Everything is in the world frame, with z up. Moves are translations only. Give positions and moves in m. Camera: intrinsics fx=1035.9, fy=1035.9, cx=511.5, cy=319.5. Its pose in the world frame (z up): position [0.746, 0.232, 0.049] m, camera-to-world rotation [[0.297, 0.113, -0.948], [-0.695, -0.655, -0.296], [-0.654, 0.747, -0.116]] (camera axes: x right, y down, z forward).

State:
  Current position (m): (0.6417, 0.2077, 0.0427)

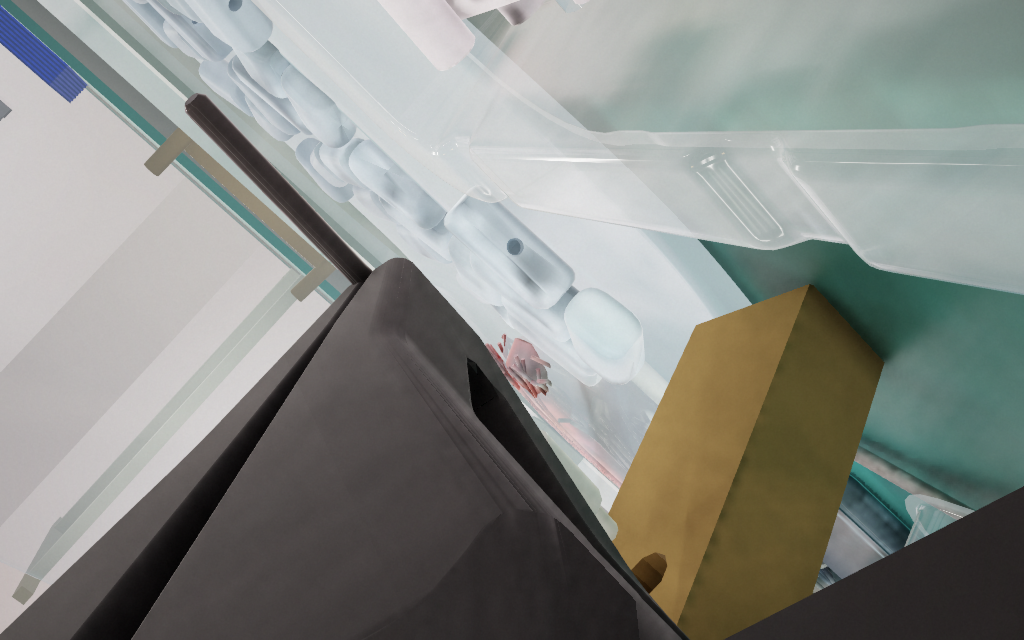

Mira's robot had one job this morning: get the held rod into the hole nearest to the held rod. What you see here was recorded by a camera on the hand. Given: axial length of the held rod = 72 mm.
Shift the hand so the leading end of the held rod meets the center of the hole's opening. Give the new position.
(0.6433, 0.2010, 0.0435)
